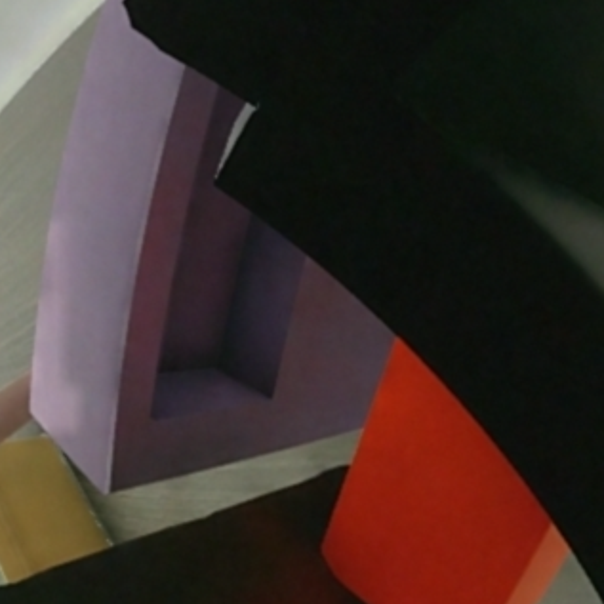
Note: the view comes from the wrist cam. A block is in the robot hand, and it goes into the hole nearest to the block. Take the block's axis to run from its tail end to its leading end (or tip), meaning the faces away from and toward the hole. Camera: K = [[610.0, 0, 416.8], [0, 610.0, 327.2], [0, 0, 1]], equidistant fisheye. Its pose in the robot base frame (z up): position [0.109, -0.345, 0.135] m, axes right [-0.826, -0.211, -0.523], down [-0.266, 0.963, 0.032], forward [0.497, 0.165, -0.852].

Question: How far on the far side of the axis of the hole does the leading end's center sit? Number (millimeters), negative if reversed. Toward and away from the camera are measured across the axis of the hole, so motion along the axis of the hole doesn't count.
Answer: 12
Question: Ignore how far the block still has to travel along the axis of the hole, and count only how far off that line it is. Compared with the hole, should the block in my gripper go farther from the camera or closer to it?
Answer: It should go closer to the camera.
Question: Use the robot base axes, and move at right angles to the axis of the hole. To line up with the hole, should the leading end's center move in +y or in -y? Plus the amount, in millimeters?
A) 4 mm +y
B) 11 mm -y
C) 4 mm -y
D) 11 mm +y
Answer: B
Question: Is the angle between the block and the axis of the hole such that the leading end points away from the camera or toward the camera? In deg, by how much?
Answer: away, 0.5°
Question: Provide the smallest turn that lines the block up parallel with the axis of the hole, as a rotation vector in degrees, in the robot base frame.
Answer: [0, -2, 5]
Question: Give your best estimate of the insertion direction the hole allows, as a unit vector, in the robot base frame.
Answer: [1.00, -0.07, 0.00]
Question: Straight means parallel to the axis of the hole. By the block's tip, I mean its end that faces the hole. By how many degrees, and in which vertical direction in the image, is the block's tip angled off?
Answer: 5.8° up
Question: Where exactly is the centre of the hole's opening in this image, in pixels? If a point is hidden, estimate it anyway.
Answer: (247, 254)
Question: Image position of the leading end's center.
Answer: (423, 397)
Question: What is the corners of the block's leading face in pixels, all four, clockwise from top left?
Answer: (438, 214), (527, 236), (413, 514), (313, 561)
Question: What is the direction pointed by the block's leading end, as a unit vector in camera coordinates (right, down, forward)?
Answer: [-0.76, -0.43, 0.49]
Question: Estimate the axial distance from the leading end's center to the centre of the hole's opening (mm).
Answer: 30 mm
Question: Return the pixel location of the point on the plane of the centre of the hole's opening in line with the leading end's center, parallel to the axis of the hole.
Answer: (274, 324)
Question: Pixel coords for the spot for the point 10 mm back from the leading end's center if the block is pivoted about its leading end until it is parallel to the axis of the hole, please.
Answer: (485, 427)
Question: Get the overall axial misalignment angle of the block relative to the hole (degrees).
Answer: 5.9°
